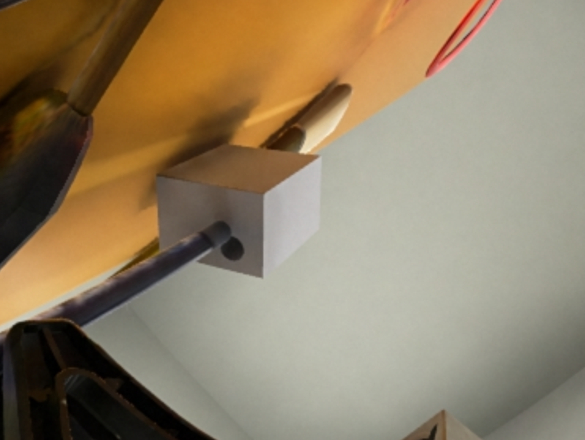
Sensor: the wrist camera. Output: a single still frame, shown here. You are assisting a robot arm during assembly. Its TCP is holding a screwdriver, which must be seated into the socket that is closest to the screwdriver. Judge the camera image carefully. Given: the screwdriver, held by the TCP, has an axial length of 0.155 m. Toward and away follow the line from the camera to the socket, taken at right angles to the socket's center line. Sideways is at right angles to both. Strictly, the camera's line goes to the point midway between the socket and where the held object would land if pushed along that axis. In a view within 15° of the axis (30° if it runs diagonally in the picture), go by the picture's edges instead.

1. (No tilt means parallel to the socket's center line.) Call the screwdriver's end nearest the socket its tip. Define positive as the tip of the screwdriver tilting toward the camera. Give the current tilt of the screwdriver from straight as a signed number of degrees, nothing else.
-7
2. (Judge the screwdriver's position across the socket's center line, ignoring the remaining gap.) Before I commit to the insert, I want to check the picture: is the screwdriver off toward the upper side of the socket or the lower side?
It's off toward the upper side in the picture.
